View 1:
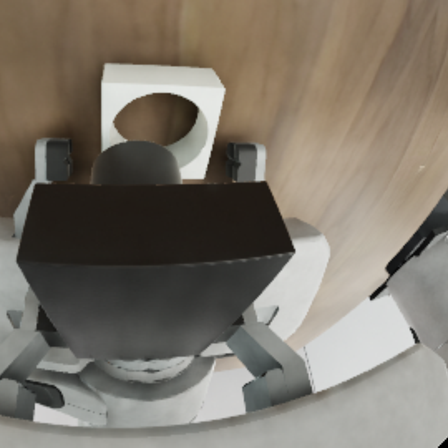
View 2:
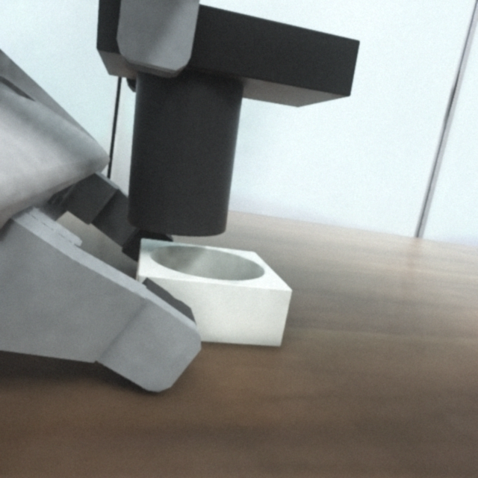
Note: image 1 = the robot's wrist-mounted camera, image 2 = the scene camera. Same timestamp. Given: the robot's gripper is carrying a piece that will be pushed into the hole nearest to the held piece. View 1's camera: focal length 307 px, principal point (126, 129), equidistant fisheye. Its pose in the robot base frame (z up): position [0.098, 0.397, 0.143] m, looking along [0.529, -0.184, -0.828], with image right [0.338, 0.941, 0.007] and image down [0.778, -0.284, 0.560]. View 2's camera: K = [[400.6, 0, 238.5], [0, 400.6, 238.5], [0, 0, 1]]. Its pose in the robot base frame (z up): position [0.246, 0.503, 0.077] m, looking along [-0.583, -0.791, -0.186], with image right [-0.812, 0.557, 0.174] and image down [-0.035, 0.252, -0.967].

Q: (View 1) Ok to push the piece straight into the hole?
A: No. Tilt the piece's tail end 3 degrees towards the camera, pivoting on its leading end. Move the piece 11.2 mm right and 10.3 mm towards the camera. Then push it straight in.
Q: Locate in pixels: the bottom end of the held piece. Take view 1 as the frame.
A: (135, 173)
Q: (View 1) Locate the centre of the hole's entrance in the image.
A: (159, 137)
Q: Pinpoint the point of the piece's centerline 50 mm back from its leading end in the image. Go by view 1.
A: (141, 288)
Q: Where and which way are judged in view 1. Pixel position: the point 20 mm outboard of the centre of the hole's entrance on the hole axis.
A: (164, 169)
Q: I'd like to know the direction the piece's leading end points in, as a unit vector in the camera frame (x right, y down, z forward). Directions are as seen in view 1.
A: [-0.01, -0.60, 0.80]
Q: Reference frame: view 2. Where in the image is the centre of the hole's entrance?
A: (208, 261)
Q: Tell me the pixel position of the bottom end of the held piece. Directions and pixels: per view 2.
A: (177, 225)
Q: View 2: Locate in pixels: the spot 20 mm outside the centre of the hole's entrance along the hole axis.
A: (217, 205)
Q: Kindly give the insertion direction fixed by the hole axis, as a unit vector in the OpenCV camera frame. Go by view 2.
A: [-0.17, 0.97, 0.19]
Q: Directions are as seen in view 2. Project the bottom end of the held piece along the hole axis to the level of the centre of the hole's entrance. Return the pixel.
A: (173, 250)
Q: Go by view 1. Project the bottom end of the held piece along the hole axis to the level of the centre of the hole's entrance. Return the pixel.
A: (135, 158)
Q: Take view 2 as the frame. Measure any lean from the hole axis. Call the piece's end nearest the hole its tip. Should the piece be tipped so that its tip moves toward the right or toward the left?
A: Its tip should move toward the left.
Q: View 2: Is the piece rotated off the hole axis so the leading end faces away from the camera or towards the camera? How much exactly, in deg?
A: Away, 1 degree
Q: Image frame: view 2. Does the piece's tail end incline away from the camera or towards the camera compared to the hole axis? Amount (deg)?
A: Towards, 1 degree
